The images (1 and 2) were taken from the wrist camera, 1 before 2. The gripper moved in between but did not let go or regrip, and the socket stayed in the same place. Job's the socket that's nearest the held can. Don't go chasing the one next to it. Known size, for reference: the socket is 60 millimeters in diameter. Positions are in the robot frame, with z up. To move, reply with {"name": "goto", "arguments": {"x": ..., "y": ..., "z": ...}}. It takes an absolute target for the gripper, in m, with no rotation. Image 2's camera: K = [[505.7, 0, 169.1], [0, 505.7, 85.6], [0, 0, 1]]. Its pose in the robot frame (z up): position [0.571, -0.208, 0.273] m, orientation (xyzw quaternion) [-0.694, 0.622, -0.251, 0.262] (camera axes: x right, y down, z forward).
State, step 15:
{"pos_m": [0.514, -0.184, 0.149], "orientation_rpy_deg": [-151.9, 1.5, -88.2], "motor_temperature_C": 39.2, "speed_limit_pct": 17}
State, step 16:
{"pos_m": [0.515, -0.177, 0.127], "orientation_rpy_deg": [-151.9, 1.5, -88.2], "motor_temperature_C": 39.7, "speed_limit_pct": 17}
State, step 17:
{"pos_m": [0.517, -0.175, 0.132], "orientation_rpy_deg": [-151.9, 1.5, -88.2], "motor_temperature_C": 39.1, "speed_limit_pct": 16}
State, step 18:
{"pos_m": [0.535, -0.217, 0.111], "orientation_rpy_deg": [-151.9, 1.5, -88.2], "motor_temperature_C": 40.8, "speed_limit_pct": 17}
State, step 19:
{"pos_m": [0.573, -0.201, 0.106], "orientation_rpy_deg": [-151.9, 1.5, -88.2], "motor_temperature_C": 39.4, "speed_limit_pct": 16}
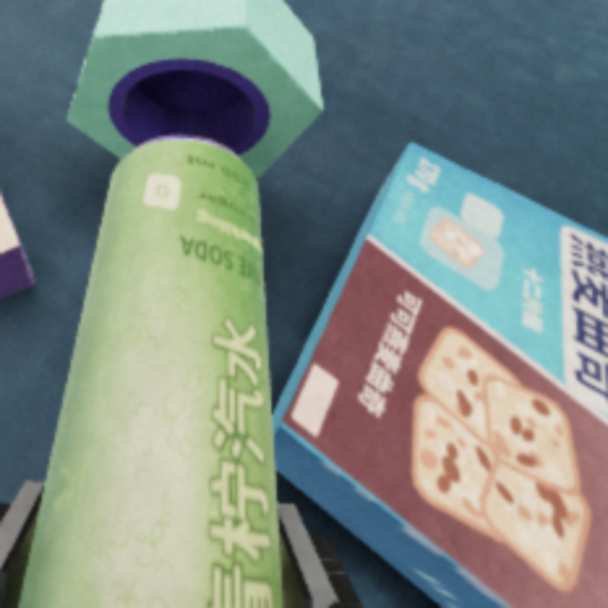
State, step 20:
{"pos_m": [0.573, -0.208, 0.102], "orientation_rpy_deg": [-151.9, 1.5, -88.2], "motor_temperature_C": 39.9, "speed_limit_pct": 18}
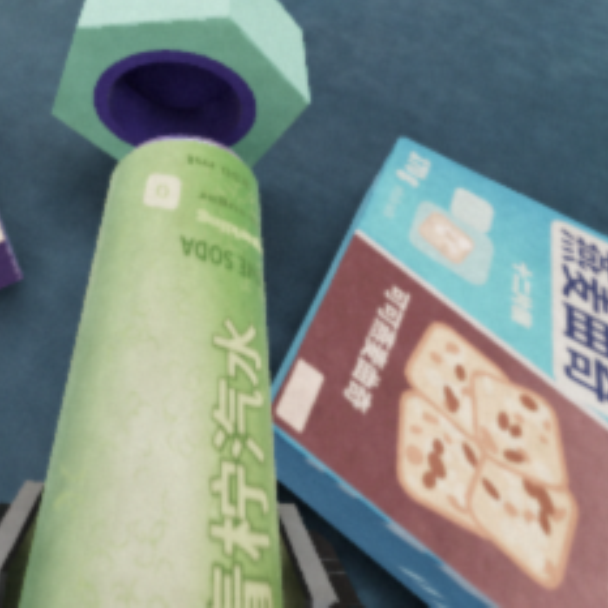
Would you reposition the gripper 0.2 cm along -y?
{"name": "goto", "arguments": {"x": 0.573, "y": -0.210, "z": 0.102}}
